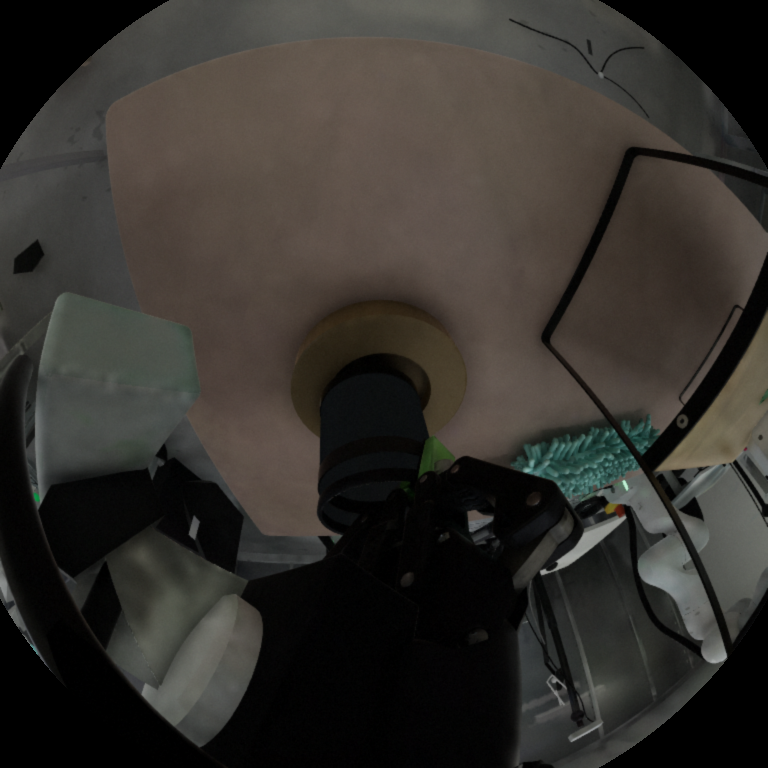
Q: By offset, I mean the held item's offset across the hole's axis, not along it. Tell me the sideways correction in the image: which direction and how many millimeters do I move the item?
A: Right, 9 mm
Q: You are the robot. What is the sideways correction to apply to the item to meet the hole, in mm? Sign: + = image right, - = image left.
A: +9 mm
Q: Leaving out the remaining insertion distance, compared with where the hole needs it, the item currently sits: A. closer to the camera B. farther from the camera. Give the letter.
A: B
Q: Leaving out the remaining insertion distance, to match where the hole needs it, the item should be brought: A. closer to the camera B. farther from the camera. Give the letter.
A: A
